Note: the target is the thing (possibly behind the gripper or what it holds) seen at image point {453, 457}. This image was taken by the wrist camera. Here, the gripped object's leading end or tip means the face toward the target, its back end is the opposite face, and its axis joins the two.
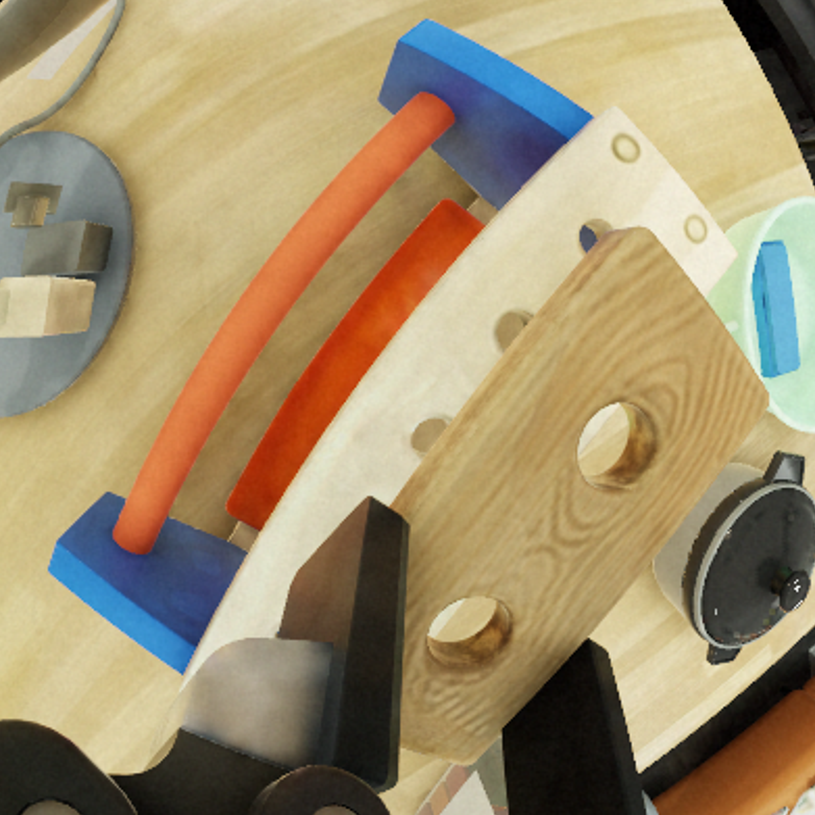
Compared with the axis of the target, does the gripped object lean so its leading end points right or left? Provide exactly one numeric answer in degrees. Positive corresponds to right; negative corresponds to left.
-0.7

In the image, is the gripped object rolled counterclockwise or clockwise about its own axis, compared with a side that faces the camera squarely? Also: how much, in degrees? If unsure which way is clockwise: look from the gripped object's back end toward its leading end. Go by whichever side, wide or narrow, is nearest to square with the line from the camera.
8.4° counterclockwise

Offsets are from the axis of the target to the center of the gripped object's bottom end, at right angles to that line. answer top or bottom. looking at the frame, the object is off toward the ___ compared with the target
top

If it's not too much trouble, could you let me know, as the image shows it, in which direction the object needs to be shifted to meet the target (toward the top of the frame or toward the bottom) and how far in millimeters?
Toward the bottom of the frame, 10 mm

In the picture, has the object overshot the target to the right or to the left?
It has overshot to the left.

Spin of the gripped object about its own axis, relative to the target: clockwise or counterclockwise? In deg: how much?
0.6° counterclockwise

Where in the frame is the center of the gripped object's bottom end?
x=524, y=518

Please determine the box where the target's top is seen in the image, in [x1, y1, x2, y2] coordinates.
[174, 102, 740, 763]

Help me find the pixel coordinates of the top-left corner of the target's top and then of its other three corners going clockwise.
x=615, y=102, x=740, y=255, x=338, y=763, x=174, y=699

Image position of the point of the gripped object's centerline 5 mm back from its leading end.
x=536, y=530

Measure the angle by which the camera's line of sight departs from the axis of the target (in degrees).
20.8

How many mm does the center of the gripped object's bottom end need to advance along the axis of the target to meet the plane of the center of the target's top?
74 mm

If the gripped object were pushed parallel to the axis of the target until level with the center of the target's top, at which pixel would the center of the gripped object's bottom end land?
x=430, y=427
